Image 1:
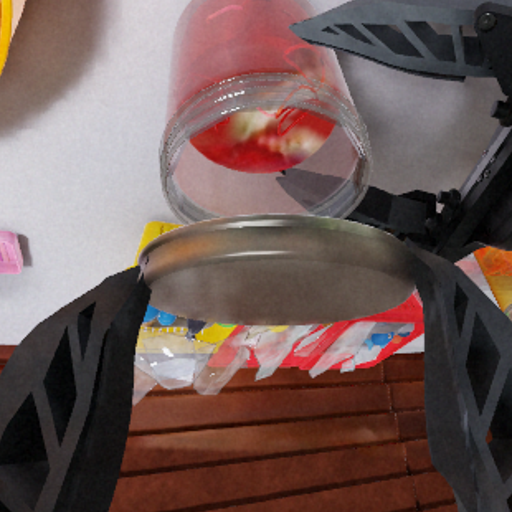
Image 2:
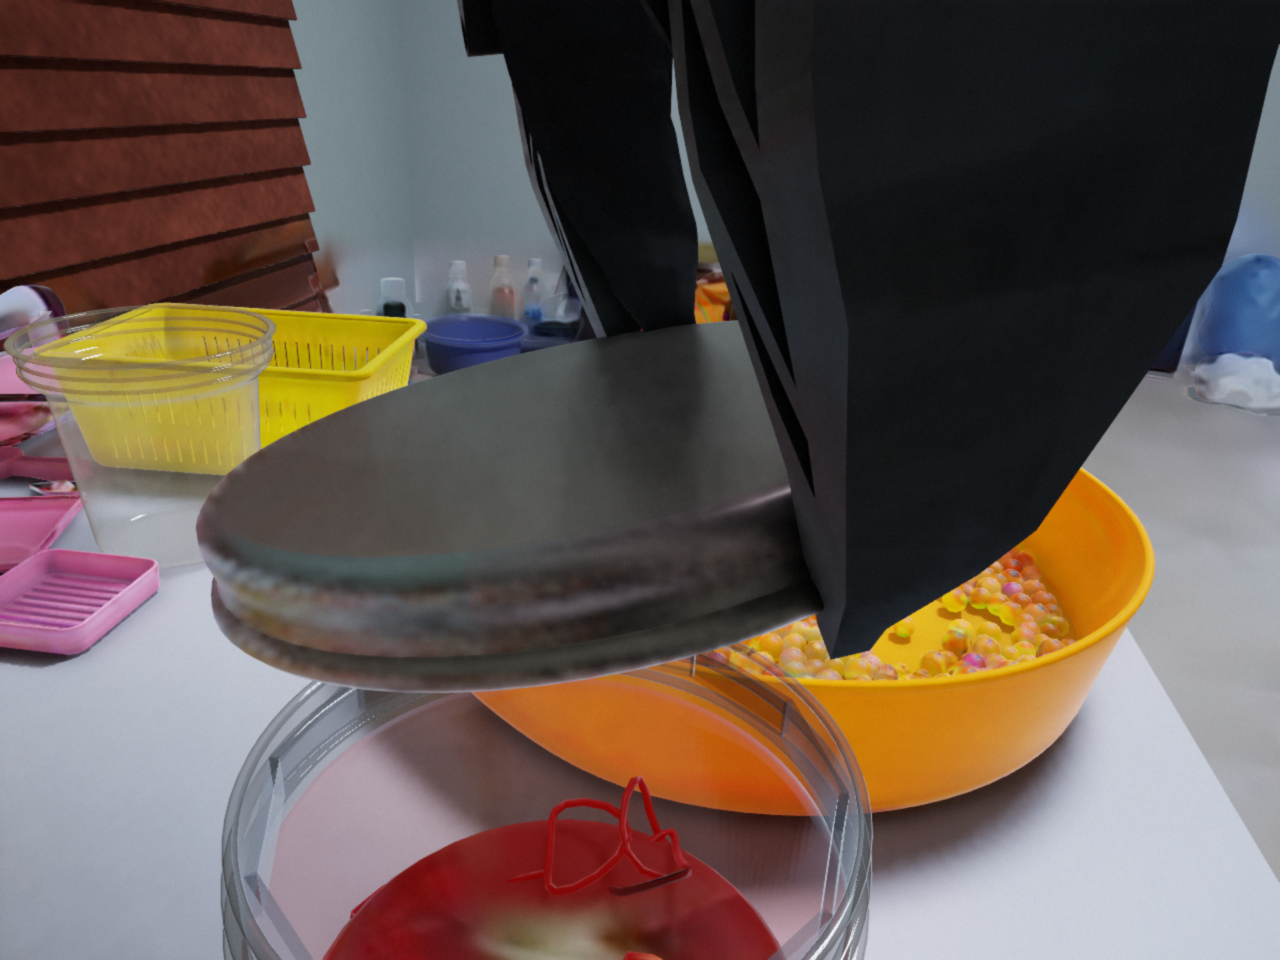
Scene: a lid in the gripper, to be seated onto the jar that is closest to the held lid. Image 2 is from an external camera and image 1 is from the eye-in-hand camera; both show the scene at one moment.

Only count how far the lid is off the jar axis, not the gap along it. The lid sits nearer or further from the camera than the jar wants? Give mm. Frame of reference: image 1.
Nearer, 4.7 mm.
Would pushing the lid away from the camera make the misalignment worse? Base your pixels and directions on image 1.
No
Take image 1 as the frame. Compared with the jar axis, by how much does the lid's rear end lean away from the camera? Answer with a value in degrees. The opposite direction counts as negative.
11
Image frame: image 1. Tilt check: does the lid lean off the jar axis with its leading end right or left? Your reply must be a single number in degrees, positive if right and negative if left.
8
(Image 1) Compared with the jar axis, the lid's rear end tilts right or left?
Left
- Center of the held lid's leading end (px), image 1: [279, 271]
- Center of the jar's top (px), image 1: [271, 189]
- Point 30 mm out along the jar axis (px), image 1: [280, 253]
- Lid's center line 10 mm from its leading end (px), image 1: [279, 301]
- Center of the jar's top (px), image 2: [558, 762]
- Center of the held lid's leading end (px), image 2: [599, 485]
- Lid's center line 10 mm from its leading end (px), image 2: [582, 403]
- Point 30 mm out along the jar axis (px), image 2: [560, 565]
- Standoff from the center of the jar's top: 39.7 mm
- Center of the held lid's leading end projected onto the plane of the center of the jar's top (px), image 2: [590, 751]
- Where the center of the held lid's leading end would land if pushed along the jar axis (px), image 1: [267, 182]
